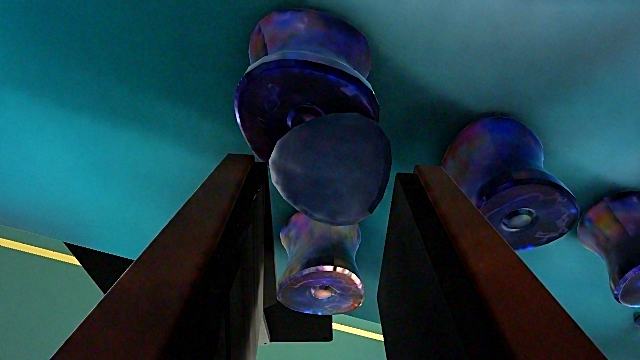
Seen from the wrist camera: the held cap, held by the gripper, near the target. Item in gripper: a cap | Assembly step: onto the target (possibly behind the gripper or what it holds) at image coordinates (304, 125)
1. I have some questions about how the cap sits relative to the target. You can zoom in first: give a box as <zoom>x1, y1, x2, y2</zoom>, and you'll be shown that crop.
<zoom>170, 0, 500, 330</zoom>
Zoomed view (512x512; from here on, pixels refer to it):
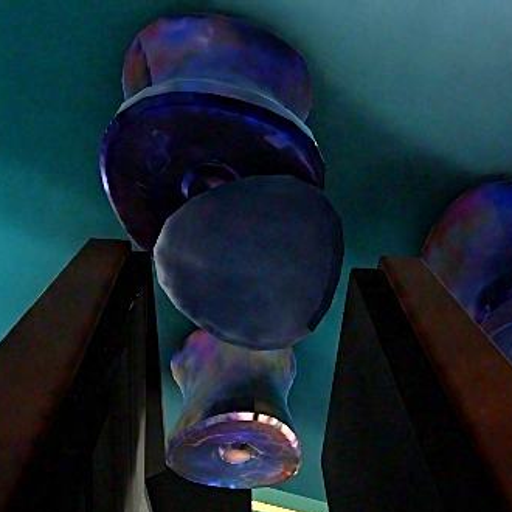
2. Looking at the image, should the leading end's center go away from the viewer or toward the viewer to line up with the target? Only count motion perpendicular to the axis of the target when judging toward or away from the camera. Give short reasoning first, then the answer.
Leading end at (253, 262), target at (208, 195)
Gap along the axis ≈ 3.4 mm
Pushed straight on, it lands at (252, 241)
Its miss has a component of 46.0 px away from the viewer
Scale that way ≈ 7.37 px/mm
Offset = 46.0 / 7.37 = 6.2 mm
Answer: toward
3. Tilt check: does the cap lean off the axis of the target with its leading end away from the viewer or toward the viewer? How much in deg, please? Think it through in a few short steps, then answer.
Leading end at (253, 262)
10 mm back along its center line: (255, 301)
If it were straight, that would be at (255, 332)
The difference has a component of 26.1 px toward the viewer
At about 7.3 px/mm, that's 26.1 / 7.3 = 3.6 mm
Its back end leans asin(3.6 / 10) = 21° that way, so its leading end points away from the viewer
Answer: away, 21°
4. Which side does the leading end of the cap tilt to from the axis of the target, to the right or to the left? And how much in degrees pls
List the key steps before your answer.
Leading end at (253, 262)
10 mm back along its center line: (255, 301)
If it were straight, that would be at (255, 332)
The difference has a component of 0.6 px to the left
At about 10.69 px/mm, that's 0.6 / 10.69 = 0.1 mm
Its back end leans asin(0.1 / 10) = 1° that way, so its leading end points to the right
Answer: right, 1°
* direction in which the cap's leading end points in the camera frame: [0.01, -0.38, 0.92]
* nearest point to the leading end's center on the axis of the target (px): (207, 215)
